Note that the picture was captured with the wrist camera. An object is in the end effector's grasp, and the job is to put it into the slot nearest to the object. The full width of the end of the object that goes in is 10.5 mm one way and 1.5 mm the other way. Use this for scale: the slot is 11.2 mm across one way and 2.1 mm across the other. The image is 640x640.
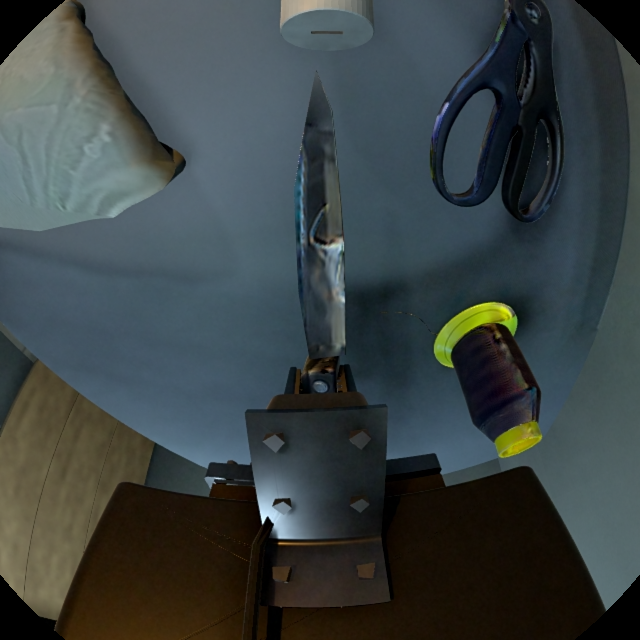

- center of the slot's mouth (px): (327, 32)
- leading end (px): (316, 70)
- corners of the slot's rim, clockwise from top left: (310, 31), (343, 31), (343, 34), (311, 33)
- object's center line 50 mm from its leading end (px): (322, 201)
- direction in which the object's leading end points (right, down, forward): [-0.04, -0.86, -0.51]
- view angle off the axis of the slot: 58.2 degrees
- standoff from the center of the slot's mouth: 16 mm
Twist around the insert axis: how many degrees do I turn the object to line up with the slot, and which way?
9.5°, clockwise
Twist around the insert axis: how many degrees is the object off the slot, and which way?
9.5°, counterclockwise
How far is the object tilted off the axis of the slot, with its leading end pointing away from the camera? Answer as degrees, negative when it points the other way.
-3.8
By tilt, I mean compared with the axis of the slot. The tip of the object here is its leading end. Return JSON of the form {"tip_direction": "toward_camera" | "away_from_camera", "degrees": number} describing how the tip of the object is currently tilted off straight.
{"tip_direction": "toward_camera", "degrees": 3.8}
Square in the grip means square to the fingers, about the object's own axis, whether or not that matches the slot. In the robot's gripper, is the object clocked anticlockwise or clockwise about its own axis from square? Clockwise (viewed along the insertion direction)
anticlockwise
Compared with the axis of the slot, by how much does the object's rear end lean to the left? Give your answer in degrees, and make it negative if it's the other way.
-2.5
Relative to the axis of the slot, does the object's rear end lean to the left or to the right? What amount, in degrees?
right, 2.5 degrees
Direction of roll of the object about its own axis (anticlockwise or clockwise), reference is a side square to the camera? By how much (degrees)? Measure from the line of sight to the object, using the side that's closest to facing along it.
anticlockwise, 9.8 degrees
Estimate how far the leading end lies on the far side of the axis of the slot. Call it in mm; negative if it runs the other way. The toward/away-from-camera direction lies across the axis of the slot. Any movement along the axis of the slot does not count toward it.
2
